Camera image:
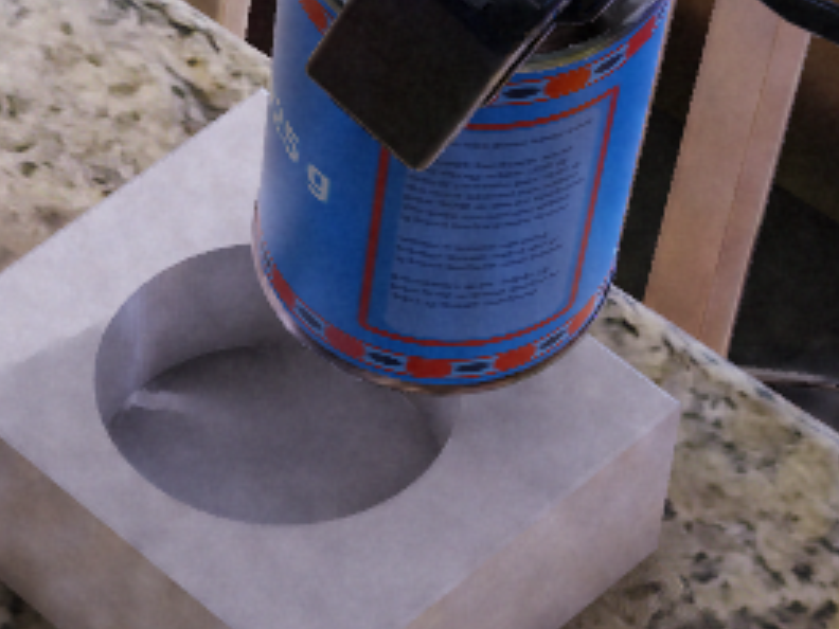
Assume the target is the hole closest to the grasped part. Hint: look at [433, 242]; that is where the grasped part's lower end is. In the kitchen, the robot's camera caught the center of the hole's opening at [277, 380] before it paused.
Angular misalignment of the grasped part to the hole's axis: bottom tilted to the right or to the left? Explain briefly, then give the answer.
Bottom at [433, 242]
30 mm back along its center line: [447, 157]
If it were straight, that would be at [444, 143]
The difference has a component of 4.1 px to the right
At about 5.02 px/mm, that's 4.1 / 5.02 = 0.8 mm
Its tail end leans asin(0.8 / 30) = 2° that way, so its bottom points to the left
Answer: left

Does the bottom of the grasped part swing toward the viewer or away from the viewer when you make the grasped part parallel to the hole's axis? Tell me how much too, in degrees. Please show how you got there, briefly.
Bottom at [433, 242]
30 mm back along its center line: [447, 157]
If it were straight, that would be at [444, 143]
The difference has a component of 13.2 px toward the viewer
At about 3.69 px/mm, that's 13.2 / 3.69 = 3.6 mm
Its tail end leans asin(3.6 / 30) = 7° that way, so its bottom points away from the viewer
Answer: 7 degrees toward

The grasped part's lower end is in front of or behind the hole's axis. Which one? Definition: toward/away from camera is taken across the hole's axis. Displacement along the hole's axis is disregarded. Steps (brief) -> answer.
Bottom at [433, 242], hole at [277, 380]
Gap along the axis ≈ 30.3 mm
Pushed straight in, it lands at [424, 337]
Its miss has a component of 54.6 px away from the viewer
Scale that way ≈ 3.66 px/mm
Offset = 54.6 / 3.66 = 14.9 mm
Answer: behind
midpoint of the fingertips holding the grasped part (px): [492, 13]
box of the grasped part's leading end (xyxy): [251, 94, 614, 396]
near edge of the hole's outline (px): [263, 524]
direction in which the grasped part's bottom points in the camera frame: [-0.05, 0.52, 0.85]
